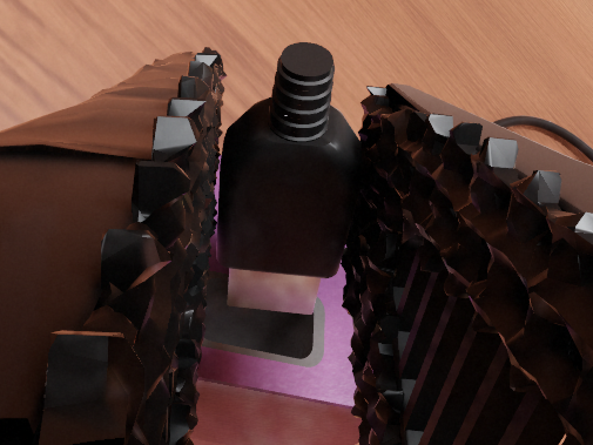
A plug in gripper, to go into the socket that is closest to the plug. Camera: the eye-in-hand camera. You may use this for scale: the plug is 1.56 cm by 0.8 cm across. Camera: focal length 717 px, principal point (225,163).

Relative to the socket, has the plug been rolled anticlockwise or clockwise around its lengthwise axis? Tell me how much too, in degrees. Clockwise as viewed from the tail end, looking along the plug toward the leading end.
clockwise, 1.1°

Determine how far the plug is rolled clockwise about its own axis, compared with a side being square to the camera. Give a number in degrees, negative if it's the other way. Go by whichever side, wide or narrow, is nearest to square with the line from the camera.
-4.0

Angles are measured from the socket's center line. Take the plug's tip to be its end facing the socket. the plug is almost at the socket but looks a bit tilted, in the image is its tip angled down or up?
its tip is angled down.

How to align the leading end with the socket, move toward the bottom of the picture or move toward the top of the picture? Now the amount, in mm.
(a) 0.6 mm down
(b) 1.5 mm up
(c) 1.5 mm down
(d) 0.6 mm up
c

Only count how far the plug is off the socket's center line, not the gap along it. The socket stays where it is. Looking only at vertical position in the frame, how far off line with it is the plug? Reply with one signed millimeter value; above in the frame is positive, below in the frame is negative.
+1.5 mm

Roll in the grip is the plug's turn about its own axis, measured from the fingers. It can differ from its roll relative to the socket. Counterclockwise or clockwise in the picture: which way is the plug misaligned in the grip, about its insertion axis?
clockwise

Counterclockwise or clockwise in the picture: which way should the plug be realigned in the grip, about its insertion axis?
counterclockwise

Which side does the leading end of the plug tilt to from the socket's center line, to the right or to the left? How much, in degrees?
right, 13.4°

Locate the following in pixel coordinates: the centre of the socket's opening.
(257,317)

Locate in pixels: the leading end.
(270,296)

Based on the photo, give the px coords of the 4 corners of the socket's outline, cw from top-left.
(204,275), (314,299), (312,361), (195,338)

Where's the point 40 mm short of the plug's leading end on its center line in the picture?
(303,84)

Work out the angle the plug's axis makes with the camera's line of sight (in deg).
31.7°

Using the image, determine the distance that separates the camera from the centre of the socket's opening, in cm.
10.6 cm

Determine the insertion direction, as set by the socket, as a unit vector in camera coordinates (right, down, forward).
[-0.27, 0.53, 0.80]

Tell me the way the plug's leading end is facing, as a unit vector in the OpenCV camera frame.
[-0.03, 0.67, 0.75]

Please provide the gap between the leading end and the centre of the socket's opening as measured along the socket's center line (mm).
4.7 mm

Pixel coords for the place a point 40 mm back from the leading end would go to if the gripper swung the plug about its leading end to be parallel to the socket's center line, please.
(402,137)

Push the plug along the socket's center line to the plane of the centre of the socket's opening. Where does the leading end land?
(260,308)
